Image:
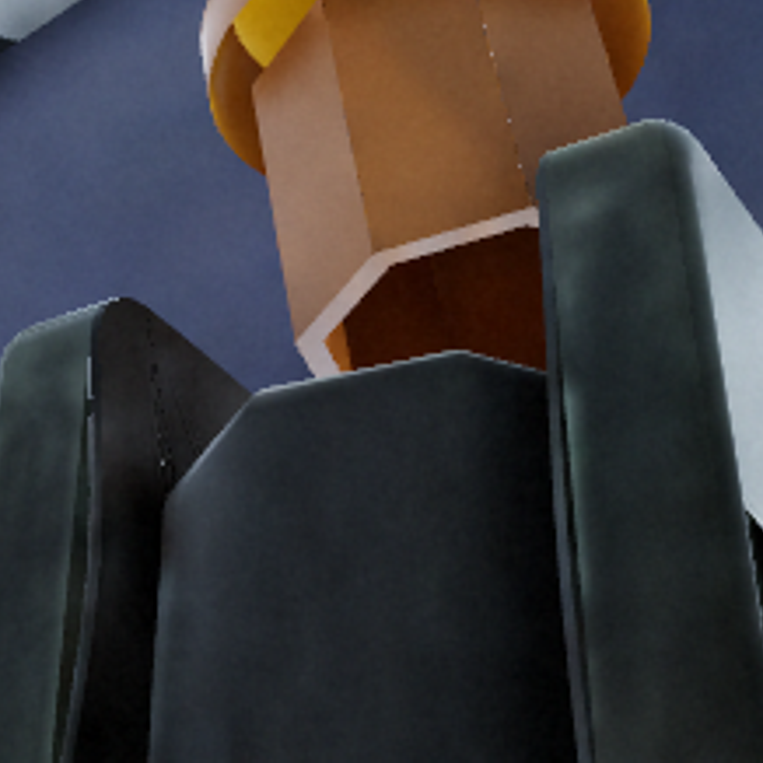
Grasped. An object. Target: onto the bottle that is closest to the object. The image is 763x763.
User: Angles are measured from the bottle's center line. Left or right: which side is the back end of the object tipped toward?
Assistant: Left

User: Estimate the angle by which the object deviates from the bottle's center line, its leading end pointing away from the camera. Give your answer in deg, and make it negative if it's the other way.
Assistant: 1.8

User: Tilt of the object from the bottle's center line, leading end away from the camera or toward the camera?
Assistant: away

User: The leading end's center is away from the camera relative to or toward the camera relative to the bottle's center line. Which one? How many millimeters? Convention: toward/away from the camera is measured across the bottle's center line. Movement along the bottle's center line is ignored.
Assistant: toward, 4 mm

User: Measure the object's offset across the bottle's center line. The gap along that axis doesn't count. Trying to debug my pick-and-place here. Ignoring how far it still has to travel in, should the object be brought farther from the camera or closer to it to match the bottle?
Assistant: Farther

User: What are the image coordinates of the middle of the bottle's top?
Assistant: [495, 328]

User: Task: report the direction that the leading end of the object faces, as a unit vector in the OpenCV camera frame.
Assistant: [-0.04, -0.77, 0.64]

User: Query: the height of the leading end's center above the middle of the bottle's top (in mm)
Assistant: 10 mm

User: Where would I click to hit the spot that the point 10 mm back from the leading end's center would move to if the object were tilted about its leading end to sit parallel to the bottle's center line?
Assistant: [473, 665]

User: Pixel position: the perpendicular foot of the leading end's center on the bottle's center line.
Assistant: [534, 492]

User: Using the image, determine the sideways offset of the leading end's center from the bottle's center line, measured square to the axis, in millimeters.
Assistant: 6 mm

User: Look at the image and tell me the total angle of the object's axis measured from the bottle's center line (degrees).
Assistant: 8.6°
